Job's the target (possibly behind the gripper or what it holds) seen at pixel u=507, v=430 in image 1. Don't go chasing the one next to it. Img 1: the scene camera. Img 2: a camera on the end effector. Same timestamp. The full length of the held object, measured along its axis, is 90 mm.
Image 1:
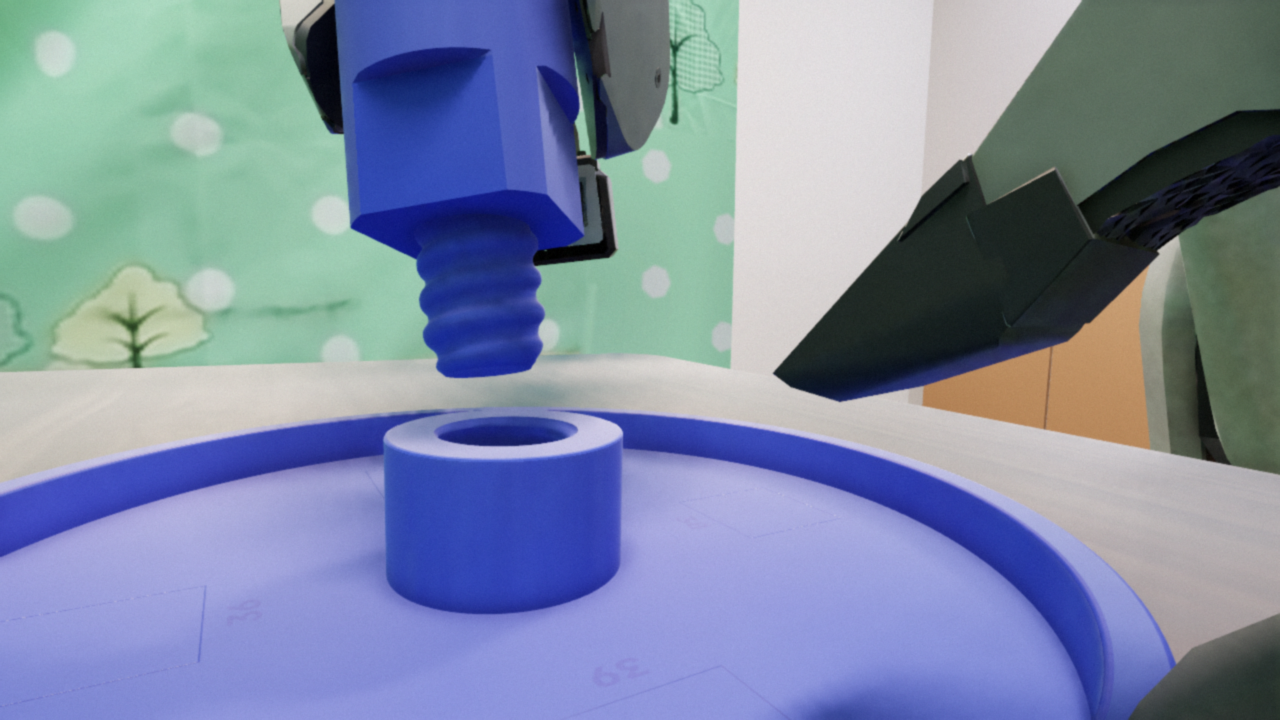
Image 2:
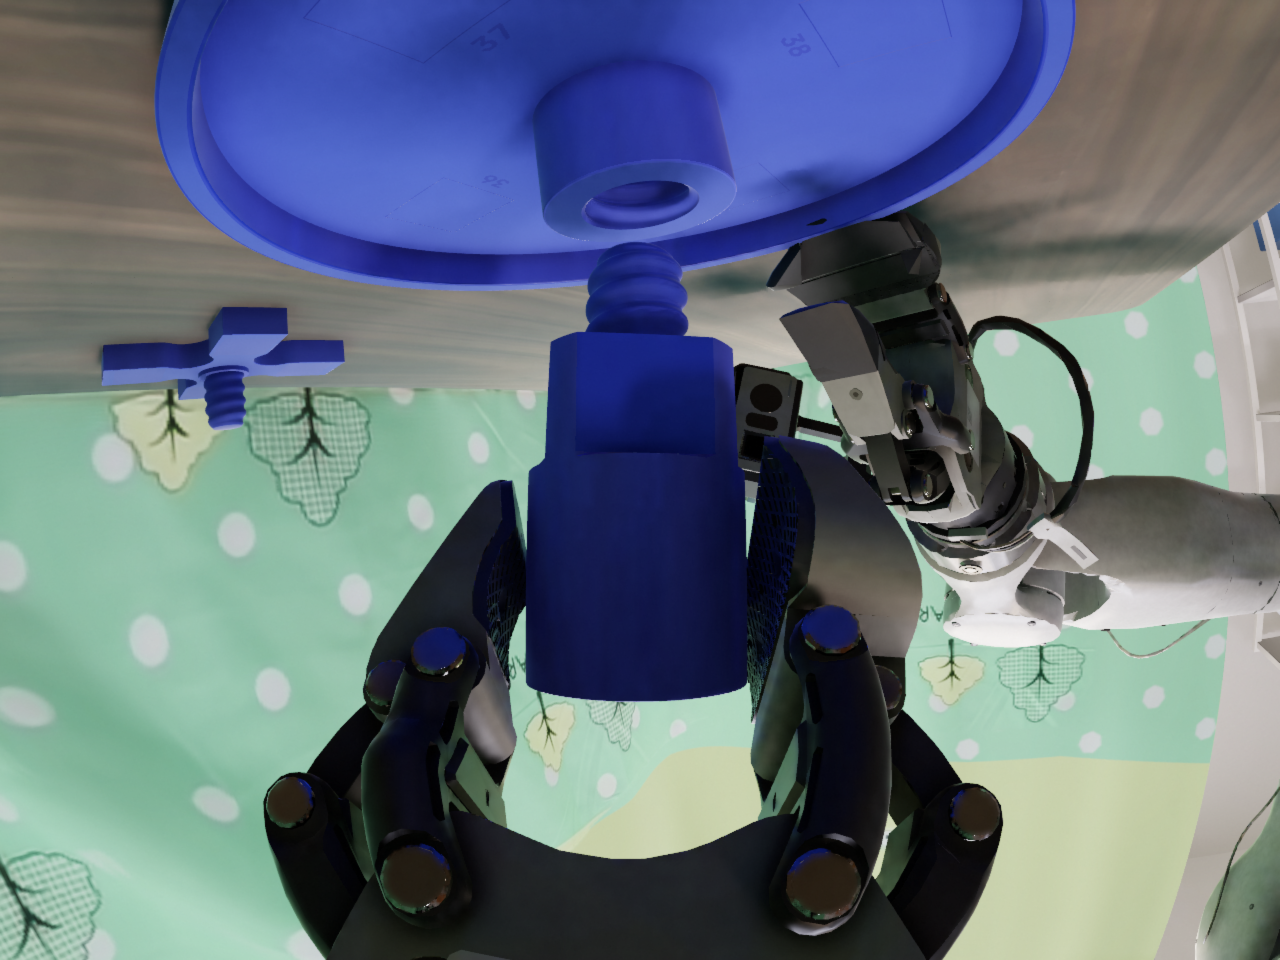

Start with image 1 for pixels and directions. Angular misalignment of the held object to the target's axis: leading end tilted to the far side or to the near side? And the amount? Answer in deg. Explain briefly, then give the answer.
If it were straight, the held object would be seen about 83° from end-on
It's seen about 96° from end-on
Its rear end leans 96 - 83 = 13° to the far side, so its leading end points to the near side
=> Near side, 13°

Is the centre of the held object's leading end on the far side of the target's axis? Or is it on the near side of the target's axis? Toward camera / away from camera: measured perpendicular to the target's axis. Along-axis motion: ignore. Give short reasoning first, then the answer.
Image 1: leading end at [488, 372], target at [507, 430]
Image 2: leading end at [636, 260], target at [641, 207]
Let g be the gap along the axis, d the offset away from image 1's camera, and s the offset to the right in image 1
s ≈ -3.6 mm
In image 1 it looks 10.5 mm out along the axis: 0.98 g + 0.21 d = 10.5
In image 2 it looks 11.8 mm out along the axis: 0.92 g - 0.39 d - 0.07 s = 11.8
Solving: g = 11.3 mm, d = -2.9 mm
=> Near side
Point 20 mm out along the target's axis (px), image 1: [507, 323]
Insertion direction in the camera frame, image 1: [-0.02, 0.99, 0.11]
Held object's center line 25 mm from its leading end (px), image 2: [636, 362]
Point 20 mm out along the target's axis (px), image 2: [654, 290]
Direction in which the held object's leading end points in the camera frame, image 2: [0.00, -0.98, 0.18]
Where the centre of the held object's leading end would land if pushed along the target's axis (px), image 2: [629, 215]
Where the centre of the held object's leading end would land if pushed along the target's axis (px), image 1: [488, 434]
